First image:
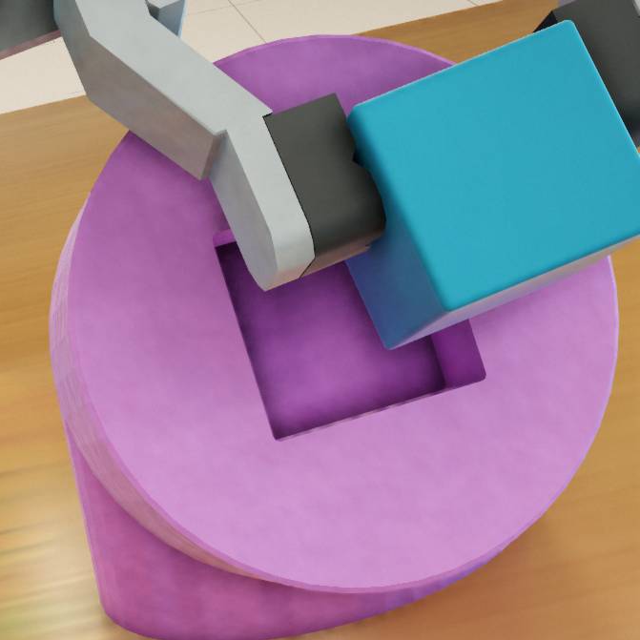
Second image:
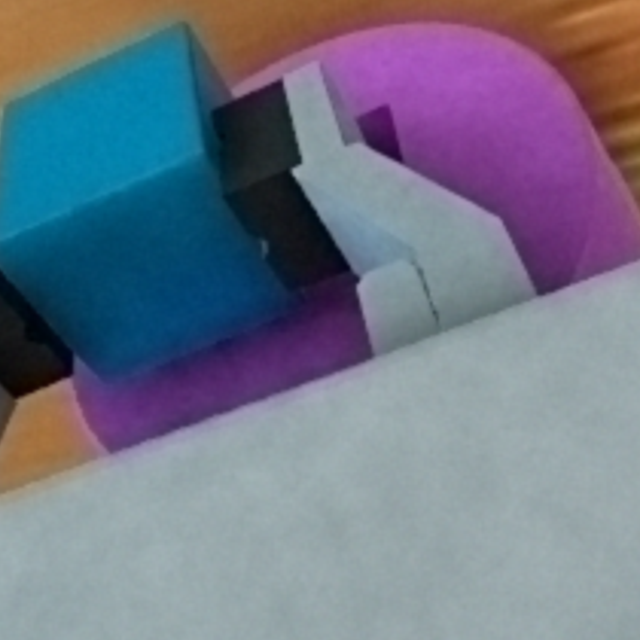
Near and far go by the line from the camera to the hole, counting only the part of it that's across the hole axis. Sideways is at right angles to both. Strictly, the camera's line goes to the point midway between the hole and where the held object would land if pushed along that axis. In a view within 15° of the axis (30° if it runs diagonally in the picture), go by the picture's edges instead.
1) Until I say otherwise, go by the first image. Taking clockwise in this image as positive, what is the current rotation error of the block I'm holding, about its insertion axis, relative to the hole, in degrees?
-6°
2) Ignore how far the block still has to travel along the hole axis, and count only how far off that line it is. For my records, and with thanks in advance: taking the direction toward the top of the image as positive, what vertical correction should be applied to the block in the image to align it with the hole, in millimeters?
-4.5 mm
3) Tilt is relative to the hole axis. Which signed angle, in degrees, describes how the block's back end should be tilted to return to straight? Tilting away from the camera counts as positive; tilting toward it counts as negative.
+5°
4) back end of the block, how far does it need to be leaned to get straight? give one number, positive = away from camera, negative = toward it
+5°
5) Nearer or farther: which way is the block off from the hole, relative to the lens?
Farther
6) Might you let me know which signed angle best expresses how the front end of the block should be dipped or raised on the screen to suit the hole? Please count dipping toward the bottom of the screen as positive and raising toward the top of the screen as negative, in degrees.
-5°
